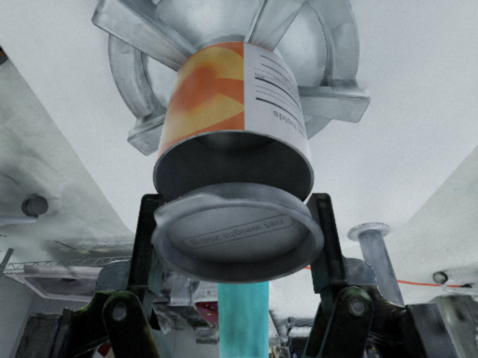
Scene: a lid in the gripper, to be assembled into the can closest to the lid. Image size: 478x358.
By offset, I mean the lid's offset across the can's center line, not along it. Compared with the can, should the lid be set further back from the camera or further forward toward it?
Further forward
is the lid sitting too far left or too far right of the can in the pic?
too far right
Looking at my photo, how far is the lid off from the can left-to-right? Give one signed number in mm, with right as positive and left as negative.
+2 mm
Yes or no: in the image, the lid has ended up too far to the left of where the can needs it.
No
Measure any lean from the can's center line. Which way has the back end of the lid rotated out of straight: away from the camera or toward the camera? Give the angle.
Toward the camera, 4°
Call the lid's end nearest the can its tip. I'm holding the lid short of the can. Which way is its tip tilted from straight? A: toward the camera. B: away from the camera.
B
